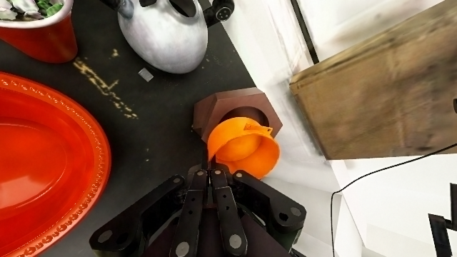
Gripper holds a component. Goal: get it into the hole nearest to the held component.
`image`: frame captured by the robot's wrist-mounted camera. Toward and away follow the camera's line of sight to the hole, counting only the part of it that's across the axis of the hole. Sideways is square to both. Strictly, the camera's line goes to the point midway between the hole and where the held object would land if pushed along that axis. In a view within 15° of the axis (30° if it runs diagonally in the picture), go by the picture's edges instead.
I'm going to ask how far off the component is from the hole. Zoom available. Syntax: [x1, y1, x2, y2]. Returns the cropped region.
[150, 40, 310, 200]
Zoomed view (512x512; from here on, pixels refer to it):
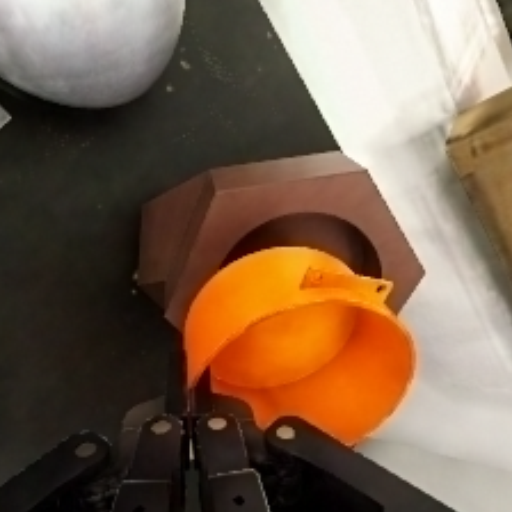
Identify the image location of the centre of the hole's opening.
[298, 294]
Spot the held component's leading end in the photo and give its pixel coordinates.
[274, 322]
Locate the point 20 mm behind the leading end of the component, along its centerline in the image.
[287, 353]
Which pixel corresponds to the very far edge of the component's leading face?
[299, 376]
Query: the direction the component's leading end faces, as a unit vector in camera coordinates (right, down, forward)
[-0.21, -0.55, 0.81]
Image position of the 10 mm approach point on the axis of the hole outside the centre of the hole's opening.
[304, 305]
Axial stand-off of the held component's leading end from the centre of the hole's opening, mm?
27 mm
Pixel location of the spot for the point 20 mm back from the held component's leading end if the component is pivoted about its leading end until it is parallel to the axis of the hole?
[284, 351]
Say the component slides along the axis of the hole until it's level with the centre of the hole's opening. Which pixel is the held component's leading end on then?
[263, 292]
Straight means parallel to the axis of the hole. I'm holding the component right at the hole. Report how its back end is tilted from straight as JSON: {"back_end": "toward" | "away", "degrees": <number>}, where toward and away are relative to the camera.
{"back_end": "away", "degrees": 5}
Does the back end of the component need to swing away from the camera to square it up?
No
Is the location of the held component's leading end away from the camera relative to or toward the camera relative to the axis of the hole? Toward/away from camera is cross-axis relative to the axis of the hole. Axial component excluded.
toward
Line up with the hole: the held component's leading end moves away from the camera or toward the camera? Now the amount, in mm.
9 mm away
